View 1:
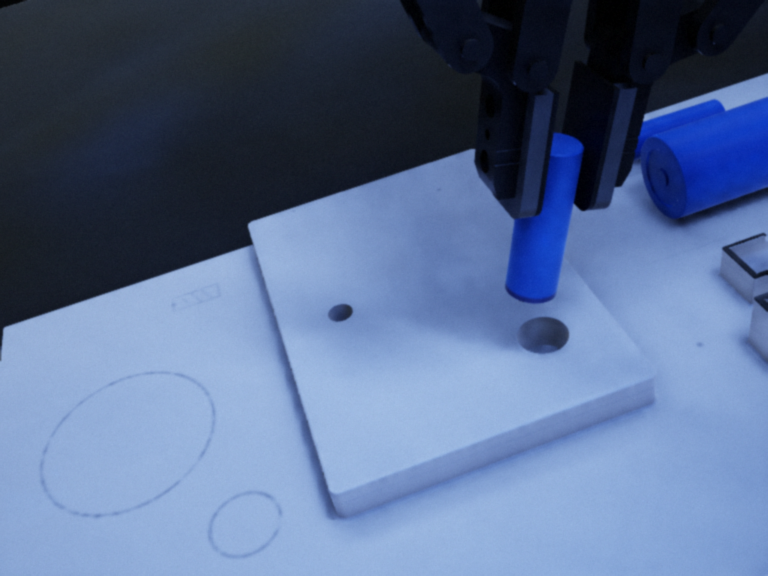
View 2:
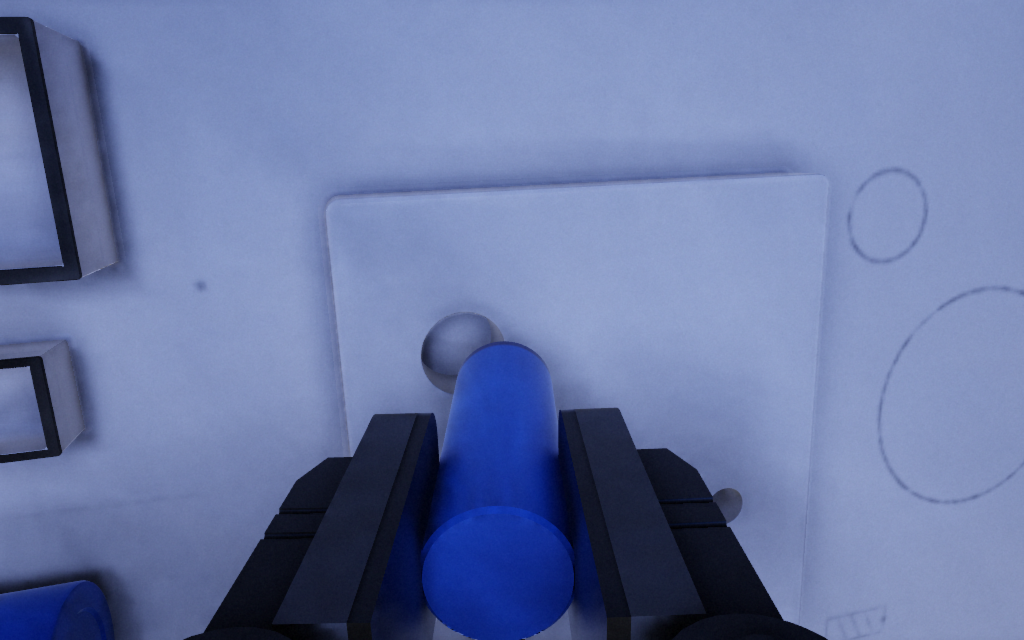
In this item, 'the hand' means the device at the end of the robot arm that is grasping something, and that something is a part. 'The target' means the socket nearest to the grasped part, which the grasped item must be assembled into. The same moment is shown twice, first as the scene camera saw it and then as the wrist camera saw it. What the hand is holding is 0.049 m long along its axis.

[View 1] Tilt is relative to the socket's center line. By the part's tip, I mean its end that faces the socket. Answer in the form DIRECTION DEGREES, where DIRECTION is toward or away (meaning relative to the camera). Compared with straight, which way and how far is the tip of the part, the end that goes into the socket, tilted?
toward 9

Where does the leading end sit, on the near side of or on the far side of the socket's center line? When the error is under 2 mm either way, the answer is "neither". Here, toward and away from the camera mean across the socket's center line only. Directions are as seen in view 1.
neither

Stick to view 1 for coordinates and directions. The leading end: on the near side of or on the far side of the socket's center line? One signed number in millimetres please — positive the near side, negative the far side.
+1.2

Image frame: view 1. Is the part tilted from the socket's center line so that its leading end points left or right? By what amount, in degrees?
Left, 12°

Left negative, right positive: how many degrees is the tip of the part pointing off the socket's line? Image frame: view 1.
-12°
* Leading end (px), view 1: [530, 289]
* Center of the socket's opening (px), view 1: [542, 334]
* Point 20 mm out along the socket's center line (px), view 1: [539, 289]
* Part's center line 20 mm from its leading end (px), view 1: [539, 234]
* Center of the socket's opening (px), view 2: [464, 354]
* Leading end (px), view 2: [504, 385]
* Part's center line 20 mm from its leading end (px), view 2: [502, 440]
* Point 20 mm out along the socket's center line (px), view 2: [485, 385]
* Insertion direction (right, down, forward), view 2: [-0.24, -0.22, 0.94]
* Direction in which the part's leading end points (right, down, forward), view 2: [0.00, -0.29, 0.96]
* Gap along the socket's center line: 21.4 mm
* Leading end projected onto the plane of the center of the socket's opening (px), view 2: [478, 352]
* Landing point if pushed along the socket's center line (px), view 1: [534, 337]
